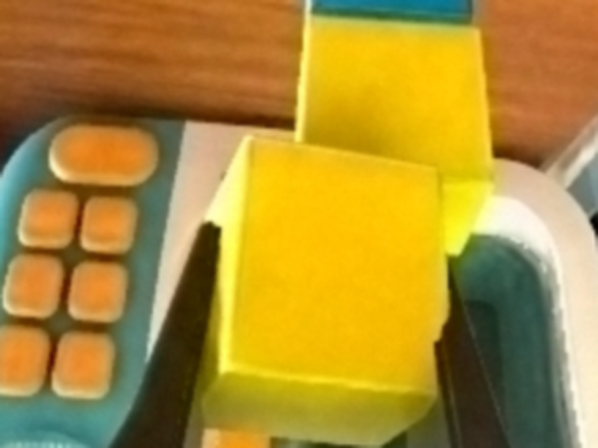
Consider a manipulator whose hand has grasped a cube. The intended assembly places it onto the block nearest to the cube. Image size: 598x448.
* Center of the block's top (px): (386, 217)
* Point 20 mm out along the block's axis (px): (387, 350)
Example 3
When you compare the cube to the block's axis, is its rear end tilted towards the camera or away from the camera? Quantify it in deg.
Away, 1°
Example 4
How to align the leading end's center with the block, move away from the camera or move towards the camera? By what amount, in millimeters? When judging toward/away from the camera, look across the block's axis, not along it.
Away, 17 mm
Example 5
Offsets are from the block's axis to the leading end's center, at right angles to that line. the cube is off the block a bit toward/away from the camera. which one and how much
toward, 17 mm
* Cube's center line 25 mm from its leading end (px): (310, 376)
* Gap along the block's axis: 3 mm
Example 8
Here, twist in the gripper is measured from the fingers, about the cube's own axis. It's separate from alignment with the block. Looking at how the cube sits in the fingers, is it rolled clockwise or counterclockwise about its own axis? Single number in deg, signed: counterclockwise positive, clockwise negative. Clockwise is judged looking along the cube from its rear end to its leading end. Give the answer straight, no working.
-12
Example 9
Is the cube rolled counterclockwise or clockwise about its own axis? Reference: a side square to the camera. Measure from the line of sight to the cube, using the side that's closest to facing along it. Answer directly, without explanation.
Clockwise
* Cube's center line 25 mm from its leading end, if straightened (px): (310, 375)
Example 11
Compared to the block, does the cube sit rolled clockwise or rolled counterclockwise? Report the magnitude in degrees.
Clockwise, 12°
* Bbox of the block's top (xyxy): [288, 171, 497, 257]
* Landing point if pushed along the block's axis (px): (319, 168)
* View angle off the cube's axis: 67°
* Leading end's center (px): (318, 190)
